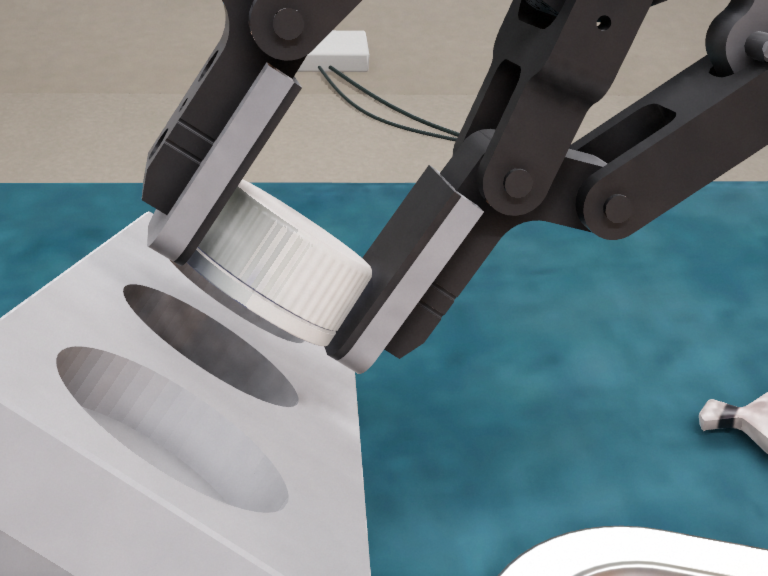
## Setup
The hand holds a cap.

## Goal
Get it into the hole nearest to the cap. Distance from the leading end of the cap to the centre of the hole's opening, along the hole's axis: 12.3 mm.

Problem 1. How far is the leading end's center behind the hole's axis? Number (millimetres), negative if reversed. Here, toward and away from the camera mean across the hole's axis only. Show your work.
Leading end at (252, 296), hole at (212, 344)
Gap along the axis ≈ 12.3 mm
Pushed straight in, it lands at (215, 350)
Its miss has a component of 3.9 px toward the viewer
Scale that way ≈ 1.24 px/mm
Offset = 3.9 / 1.24 = 3.1 mm
=> -3.1

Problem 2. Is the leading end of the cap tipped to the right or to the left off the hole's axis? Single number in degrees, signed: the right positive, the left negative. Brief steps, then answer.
Leading end at (252, 296)
10 mm back along its center line: (283, 250)
If it were straight, that would be at (283, 251)
The difference has a component of 0.9 px to the left
At about 5.53 px/mm, that's 0.9 / 5.53 = 0.2 mm
Its rear end leans asin(0.2 / 10) = 1° that way, so its leading end points to the right
=> 1

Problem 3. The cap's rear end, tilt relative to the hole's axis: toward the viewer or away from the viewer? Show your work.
If it were straight, the cap would be seen about 80° from end-on
It's seen about 82° from end-on
Its rear end leans 82 - 80 = 2° away from the viewer, so its leading end points toward the viewer
=> Away

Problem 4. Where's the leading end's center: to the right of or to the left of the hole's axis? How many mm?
Right, 1.1 mm
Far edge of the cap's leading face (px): (259, 286)
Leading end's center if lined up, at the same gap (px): (249, 290)
